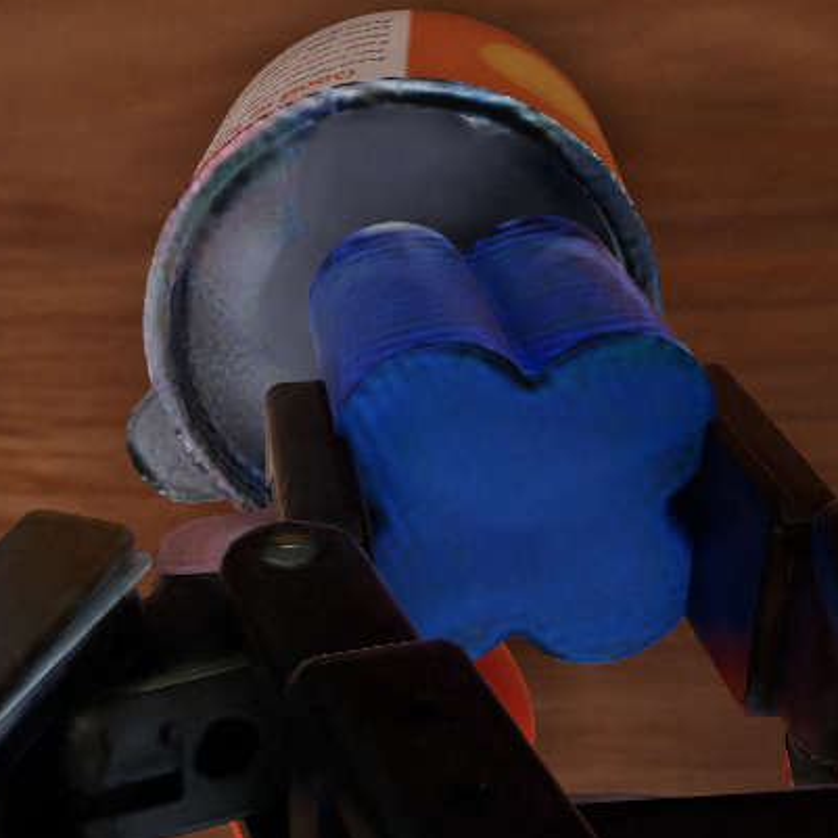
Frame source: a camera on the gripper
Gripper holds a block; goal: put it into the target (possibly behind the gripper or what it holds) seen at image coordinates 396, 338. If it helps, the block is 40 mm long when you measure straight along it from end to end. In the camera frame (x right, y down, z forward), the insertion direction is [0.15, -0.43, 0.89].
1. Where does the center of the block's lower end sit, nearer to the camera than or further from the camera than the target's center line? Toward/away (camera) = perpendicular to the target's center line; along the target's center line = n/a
further

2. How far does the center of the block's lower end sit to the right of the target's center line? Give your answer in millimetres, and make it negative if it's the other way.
7.7

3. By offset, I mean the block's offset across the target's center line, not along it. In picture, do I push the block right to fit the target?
No
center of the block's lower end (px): [459, 363]
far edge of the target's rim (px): [397, 542]
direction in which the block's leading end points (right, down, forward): [0.01, -0.44, 0.90]
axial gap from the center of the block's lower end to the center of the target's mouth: 5.0 mm
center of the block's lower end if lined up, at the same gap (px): [396, 351]
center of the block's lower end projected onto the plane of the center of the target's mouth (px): [458, 349]
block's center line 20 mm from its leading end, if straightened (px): [462, 428]
